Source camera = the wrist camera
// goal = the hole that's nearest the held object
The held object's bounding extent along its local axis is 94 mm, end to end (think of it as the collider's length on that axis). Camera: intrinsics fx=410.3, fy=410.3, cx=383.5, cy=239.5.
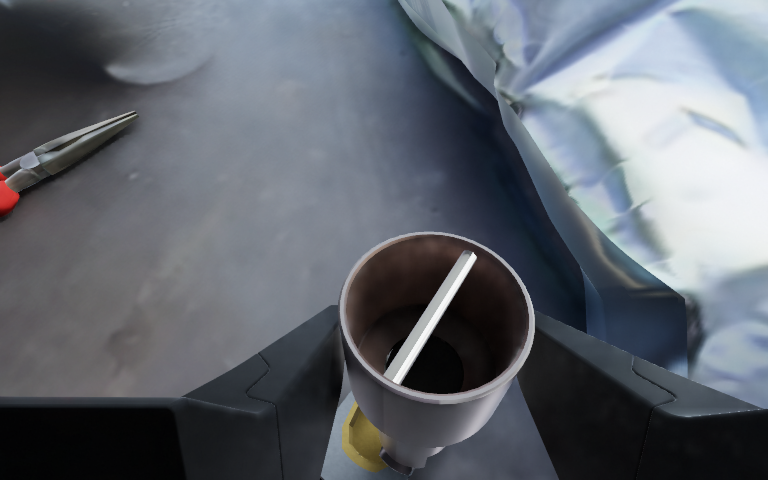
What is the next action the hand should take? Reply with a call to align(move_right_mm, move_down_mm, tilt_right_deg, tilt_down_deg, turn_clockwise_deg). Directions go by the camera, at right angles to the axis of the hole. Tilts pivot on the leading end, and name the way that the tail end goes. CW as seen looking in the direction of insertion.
align(-12.0, -5.4, -2, 10, 0)

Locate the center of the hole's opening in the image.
(384, 415)

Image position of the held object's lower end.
(413, 428)

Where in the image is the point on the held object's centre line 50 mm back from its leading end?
(422, 380)

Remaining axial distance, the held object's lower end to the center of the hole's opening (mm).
Unclear when looking along the axis: about 0 to 12 mm. A side view would settle it.

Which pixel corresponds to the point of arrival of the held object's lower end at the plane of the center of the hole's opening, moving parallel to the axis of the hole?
(413, 430)

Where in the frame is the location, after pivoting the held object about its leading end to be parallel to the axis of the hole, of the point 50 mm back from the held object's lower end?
(416, 411)

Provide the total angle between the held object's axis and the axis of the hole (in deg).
10°
